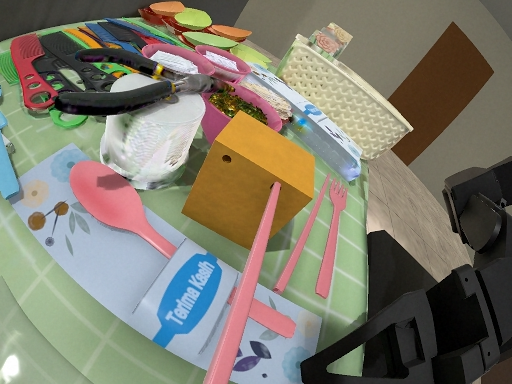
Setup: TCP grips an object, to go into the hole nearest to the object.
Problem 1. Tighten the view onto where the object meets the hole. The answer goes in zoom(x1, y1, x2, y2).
zoom(230, 150, 330, 250)
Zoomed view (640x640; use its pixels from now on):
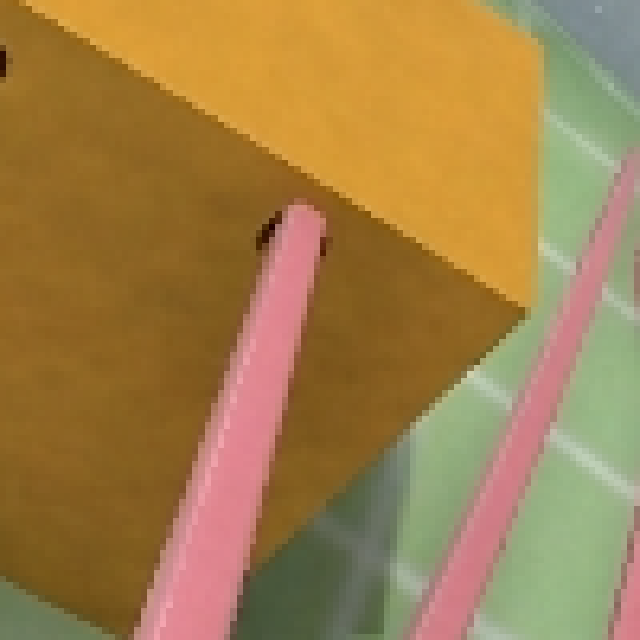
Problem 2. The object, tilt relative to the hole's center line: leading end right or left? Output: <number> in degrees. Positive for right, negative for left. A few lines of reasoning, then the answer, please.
Leading end at [302, 221]
30 mm back along its center line: [217, 511]
If it were straight, that would be at [228, 515]
The difference has a component of 11.6 px left
At about 16.49 px/mm, that's 11.6 / 16.49 = 0.7 mm
Its rear end leans asin(0.7 / 30) = 1° that way, so its leading end points right
Final answer: 1
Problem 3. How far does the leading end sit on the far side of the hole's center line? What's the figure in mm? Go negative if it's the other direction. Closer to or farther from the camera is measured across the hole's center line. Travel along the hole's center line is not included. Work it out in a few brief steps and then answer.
Leading end at [302, 221], hole at [291, 243]
Gap along the axis ≈ 0.3 mm
Pushed straight in, it lands at [303, 219]
Its miss has a component of 26.8 px towards the camera
Scale that way ≈ 10.31 px/mm
Offset = 26.8 / 10.31 = 2.6 mm
Final answer: -2.6
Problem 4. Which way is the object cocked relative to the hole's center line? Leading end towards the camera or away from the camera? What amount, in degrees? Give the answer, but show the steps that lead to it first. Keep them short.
If it were straight, the object would be seen about 38° from end-on
It's seen about 37° from end-on
Its rear end leans 38 - 37 = 1° towards the camera, so its leading end points away from the camera
Final answer: away, 1 degree
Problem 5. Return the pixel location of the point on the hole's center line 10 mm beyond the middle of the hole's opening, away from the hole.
[270, 328]
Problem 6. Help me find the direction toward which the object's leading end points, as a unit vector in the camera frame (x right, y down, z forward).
[0.24, -0.61, 0.76]
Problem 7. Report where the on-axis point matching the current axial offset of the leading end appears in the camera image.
[291, 246]
